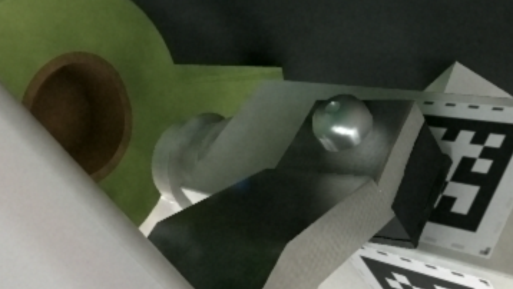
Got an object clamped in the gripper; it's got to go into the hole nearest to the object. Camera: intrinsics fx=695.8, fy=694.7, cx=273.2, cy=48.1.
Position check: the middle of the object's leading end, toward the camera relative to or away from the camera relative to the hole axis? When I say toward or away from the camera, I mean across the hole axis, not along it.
Away
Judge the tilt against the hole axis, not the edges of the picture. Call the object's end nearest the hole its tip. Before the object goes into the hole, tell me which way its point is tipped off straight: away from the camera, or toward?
Away
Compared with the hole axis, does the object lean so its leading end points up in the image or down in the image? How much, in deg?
Up, 4.8 degrees
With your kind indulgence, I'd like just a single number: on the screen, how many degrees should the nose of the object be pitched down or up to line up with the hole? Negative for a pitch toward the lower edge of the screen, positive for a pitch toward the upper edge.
-4.8°
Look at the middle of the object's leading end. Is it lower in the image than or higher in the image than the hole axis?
Lower
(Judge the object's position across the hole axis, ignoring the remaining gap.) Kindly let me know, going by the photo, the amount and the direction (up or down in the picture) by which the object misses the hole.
Down, 8.4 mm
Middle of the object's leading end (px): (184, 160)
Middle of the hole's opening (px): (80, 119)
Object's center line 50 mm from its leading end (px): (346, 197)
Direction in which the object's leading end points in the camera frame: [-0.70, -0.02, 0.71]
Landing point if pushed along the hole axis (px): (112, 154)
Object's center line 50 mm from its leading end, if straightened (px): (366, 175)
